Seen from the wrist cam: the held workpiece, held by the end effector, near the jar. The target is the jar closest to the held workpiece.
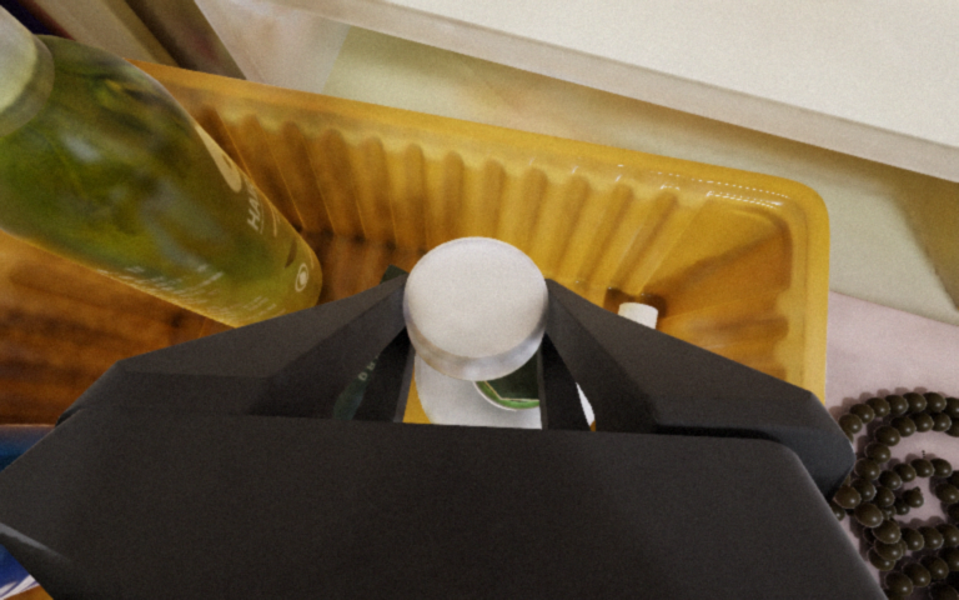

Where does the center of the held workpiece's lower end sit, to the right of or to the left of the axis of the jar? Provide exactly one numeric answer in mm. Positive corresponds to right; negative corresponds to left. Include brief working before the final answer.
Bottom at (475, 315), jar at (523, 350)
Gap along the axis ≈ 15.3 mm
Pushed straight on, it lands at (476, 329)
Its miss has a component of 46.8 px left
Scale that way ≈ 3.87 px/mm
Offset = 46.8 / 3.87 = 12.1 mm
Answer: -12.1

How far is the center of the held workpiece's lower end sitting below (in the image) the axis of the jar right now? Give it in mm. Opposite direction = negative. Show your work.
Bottom at (475, 315), jar at (523, 350)
Gap along the axis ≈ 15.3 mm
Pushed straight on, it lands at (476, 329)
Its miss has a component of 21.2 px toward the top of the picture
Scale that way ≈ 3.83 px/mm
Offset = 21.2 / 3.83 = 5.5 mm
Answer: -5.5

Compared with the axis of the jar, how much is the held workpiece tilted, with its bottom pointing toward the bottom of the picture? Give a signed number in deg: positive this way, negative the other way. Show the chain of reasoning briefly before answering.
Bottom at (475, 315)
10 mm back along its center line: (475, 292)
If it were straight, that would be at (475, 304)
The difference has a component of 12.4 px toward the top of the picture
At about 4.59 px/mm, that's 12.4 / 4.59 = 2.7 mm
Its upper end leans asin(2.7 / 10) = 16° that way, so its bottom points toward the bottom of the picture
Answer: +16

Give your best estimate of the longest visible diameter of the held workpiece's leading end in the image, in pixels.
139 px

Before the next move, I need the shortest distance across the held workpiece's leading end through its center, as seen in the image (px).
122 px

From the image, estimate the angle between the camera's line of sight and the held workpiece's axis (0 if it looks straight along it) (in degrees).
29°

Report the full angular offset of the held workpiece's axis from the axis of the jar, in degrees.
16°
